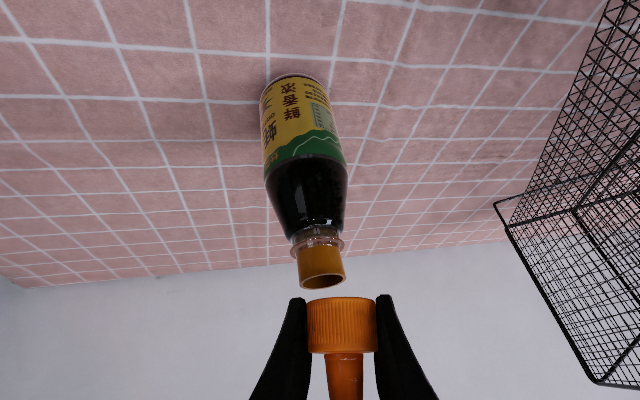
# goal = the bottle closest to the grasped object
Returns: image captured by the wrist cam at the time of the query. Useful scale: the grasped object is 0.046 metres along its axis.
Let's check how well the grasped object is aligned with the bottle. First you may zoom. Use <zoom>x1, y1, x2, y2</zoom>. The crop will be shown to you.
<zoom>250, 180, 470, 400</zoom>
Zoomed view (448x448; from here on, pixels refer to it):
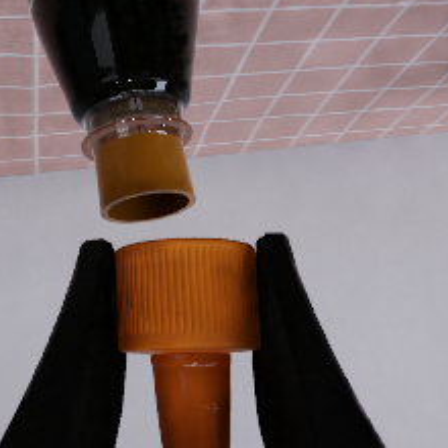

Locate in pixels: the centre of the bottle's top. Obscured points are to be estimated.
(148, 207)

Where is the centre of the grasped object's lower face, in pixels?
(184, 251)

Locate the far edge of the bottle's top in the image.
(151, 221)

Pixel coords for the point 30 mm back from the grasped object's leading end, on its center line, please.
(192, 410)

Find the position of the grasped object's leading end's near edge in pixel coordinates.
(183, 237)

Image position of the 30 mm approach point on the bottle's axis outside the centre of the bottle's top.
(168, 333)

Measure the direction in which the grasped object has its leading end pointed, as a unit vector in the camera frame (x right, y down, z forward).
[-0.02, -0.87, 0.49]

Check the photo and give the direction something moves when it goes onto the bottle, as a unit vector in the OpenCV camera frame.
[-0.15, -0.83, 0.54]

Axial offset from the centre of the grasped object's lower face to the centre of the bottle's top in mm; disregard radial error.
16.1 mm

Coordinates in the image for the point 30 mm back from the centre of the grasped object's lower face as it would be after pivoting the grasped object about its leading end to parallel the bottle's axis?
(213, 408)

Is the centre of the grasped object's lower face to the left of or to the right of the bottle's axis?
Right

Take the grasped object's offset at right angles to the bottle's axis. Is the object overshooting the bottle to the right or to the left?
right

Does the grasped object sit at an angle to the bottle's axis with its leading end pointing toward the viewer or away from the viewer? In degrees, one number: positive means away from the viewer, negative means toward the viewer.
-3

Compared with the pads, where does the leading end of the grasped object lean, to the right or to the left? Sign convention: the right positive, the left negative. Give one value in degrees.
0

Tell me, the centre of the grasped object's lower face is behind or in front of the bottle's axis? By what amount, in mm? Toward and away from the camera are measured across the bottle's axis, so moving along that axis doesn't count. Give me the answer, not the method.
In front, 16.4 mm

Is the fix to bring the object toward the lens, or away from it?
Away from the lens, 16.4 mm.

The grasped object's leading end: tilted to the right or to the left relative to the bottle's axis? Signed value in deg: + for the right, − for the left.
8

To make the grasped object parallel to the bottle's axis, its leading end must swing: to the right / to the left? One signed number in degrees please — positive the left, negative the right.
8
